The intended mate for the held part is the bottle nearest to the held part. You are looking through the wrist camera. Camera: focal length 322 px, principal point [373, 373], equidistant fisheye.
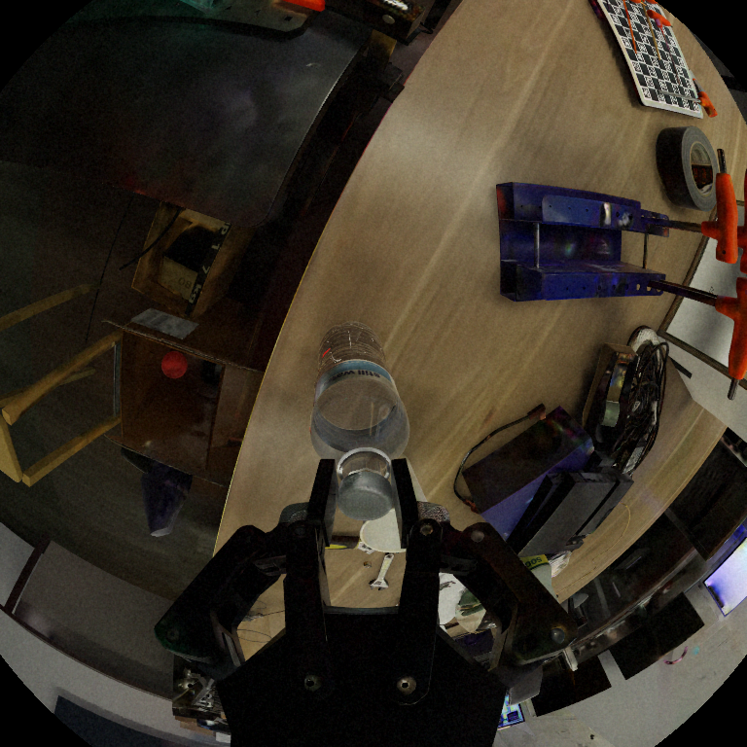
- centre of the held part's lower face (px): [365, 489]
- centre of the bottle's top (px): [364, 482]
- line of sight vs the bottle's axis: 46°
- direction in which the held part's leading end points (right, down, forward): [-0.03, -0.49, 0.87]
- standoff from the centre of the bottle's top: 8 mm
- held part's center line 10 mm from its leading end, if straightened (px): [366, 504]

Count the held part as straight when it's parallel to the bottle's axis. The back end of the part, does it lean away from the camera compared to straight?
Yes

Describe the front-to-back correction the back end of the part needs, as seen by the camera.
Leaning toward the camera

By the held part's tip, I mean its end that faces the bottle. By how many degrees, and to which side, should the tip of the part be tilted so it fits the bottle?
4° to the left

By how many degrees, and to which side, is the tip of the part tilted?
4° to the right

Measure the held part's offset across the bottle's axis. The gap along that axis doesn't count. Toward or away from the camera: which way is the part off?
Toward the camera

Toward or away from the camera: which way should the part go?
Away from the camera
